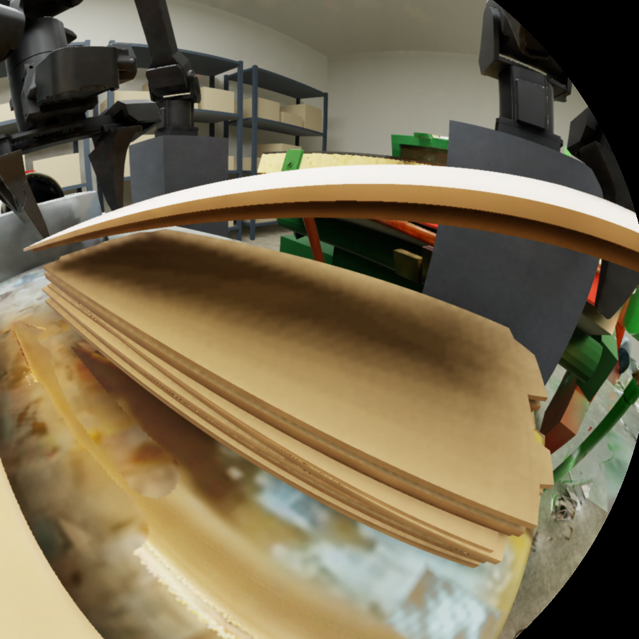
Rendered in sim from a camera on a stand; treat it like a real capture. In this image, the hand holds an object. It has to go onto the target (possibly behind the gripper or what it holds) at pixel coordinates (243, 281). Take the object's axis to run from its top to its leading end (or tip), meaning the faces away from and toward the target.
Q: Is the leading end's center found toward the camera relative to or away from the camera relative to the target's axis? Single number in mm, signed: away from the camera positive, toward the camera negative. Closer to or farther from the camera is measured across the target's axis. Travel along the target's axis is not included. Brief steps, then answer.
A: Leading end at [243, 191], target at [243, 281]
Gap along the axis ≈ 44.7 mm
Pushed straight on, it lands at [241, 288]
Its miss has a component of 6.9 px toward the camera
Scale that way ≈ 0.8 px/mm
Offset = 6.9 / 0.8 = 8.6 mm
So: -8.6
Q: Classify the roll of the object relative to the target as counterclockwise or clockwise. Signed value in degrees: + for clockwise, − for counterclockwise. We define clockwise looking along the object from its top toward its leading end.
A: 0
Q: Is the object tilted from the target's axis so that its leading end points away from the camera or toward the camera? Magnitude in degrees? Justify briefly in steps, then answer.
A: If it were straight, the object would be seen about 86° from end-on
It's seen about 86° from end-on
Its top leans 86 - 86 = 0°
So: 0°
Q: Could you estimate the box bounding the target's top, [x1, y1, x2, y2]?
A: [37, 227, 570, 537]
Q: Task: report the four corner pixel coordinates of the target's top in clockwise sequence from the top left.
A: [37, 263], [157, 227], [526, 335], [570, 537]
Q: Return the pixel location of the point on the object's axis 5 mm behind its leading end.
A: [241, 180]
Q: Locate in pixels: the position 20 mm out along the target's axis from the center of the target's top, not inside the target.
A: [243, 242]
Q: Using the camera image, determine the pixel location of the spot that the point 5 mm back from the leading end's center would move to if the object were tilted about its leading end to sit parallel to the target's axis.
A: [243, 180]
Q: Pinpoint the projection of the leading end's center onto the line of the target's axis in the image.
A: [244, 190]
